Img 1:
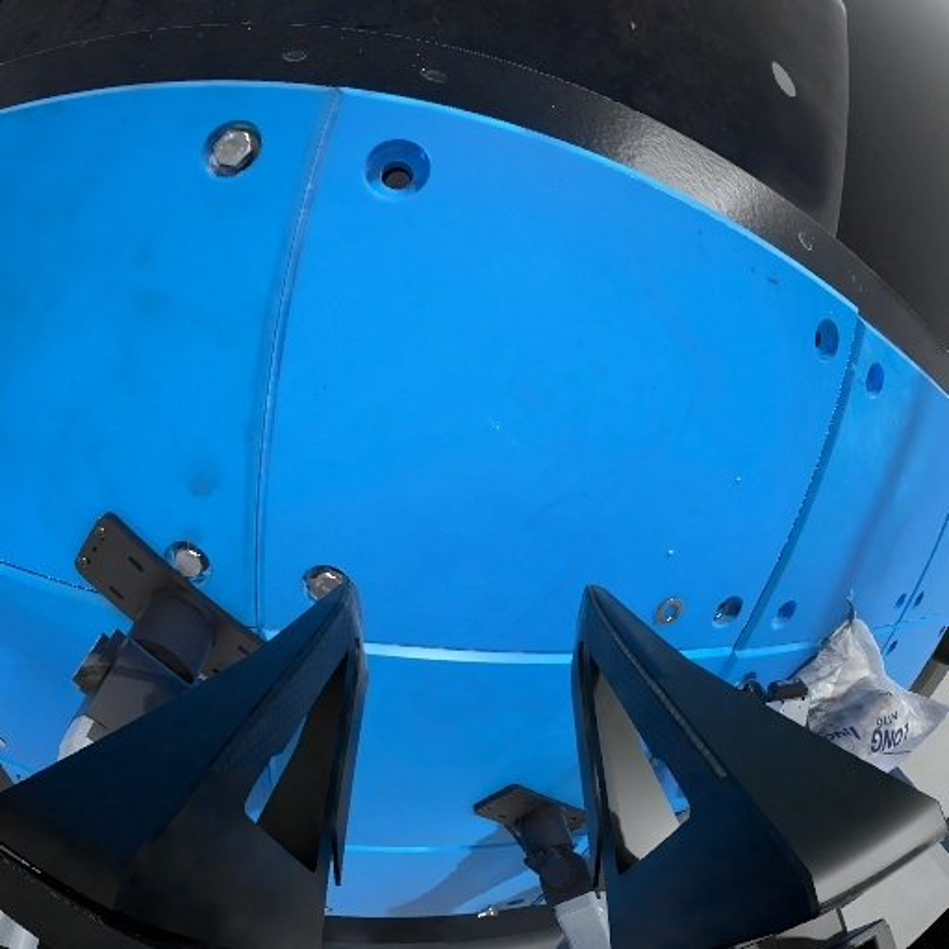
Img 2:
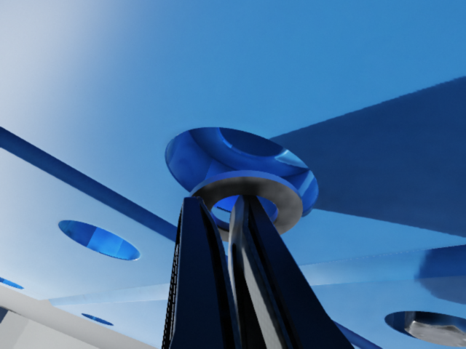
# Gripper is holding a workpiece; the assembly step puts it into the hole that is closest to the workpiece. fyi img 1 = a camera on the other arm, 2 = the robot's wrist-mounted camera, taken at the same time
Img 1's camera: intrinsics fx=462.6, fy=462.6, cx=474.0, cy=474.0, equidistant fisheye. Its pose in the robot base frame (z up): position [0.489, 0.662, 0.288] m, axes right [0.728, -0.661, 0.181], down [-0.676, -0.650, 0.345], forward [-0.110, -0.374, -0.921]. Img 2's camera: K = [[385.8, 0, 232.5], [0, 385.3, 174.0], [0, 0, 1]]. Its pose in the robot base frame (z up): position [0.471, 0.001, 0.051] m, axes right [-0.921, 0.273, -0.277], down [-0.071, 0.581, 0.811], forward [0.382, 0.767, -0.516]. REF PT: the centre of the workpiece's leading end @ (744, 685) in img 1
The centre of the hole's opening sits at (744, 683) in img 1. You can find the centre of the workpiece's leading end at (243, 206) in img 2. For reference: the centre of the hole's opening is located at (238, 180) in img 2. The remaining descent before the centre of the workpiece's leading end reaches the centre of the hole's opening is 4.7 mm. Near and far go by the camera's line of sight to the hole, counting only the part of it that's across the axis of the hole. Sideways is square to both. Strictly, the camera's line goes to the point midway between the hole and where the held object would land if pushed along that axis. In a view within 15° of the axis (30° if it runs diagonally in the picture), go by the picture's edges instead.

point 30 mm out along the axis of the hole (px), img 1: (757, 698)
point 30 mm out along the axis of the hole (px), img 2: (201, 292)
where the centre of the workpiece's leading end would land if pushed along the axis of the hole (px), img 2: (248, 191)
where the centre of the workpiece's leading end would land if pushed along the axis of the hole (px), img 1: (743, 682)

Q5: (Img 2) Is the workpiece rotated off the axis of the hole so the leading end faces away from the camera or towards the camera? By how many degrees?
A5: 10° away

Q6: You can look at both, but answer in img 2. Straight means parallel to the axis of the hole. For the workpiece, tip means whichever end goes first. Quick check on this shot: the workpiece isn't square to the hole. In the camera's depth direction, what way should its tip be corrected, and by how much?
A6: Toward the camera, 10°

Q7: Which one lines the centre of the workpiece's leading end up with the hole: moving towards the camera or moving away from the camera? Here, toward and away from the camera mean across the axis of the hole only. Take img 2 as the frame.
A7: towards

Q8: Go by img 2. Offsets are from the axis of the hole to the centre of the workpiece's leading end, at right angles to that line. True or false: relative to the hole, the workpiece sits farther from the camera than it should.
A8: True

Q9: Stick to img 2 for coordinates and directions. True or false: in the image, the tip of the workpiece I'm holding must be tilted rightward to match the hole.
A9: True

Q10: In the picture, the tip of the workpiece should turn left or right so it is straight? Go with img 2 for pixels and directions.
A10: right

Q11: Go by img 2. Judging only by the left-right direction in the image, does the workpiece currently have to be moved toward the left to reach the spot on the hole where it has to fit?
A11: Yes

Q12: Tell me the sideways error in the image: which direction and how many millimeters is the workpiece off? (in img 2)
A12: Right, 3 mm

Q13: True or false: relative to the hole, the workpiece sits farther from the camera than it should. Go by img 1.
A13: False
